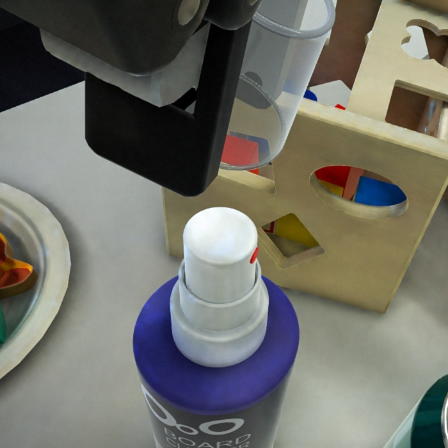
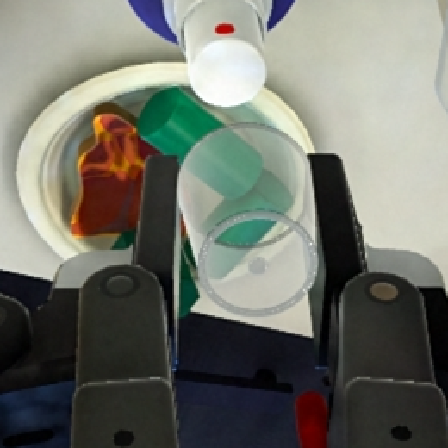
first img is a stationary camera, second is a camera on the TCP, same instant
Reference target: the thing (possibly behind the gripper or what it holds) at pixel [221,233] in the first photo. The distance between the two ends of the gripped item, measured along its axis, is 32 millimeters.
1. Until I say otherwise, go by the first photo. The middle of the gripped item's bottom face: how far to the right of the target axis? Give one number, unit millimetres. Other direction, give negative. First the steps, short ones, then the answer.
Leading end at (221, 116), target at (221, 233)
Gap along the axis ≈ 38.6 mm
Pushed straight on, it lands at (219, 233)
Its miss has a component of 1.6 px to the left
Scale that way ≈ 4.26 px/mm
Offset = 1.6 / 4.26 = 0.4 mm
So: -0.4
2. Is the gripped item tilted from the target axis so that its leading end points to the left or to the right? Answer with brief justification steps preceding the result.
Leading end at (221, 116)
20 mm back along its center line: (256, 42)
If it were straight, that would be at (223, 27)
The difference has a component of 33.2 px to the right
At about 6.18 px/mm, that's 33.2 / 6.18 = 5.4 mm
Its back end leans asin(5.4 / 20) = 16° that way, so its leading end points to the left
So: left
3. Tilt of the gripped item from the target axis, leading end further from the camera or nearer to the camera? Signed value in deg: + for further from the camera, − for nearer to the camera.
6
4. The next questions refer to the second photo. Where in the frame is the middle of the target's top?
(228, 75)
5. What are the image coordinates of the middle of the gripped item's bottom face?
(245, 187)
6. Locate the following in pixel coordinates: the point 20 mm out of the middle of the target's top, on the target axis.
(235, 127)
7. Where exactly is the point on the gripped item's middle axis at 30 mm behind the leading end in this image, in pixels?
(257, 262)
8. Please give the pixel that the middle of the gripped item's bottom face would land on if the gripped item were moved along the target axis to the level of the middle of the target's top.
(229, 76)
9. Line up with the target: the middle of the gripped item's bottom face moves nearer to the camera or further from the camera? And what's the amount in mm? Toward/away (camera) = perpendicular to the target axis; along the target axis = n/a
nearer, 0.3 mm
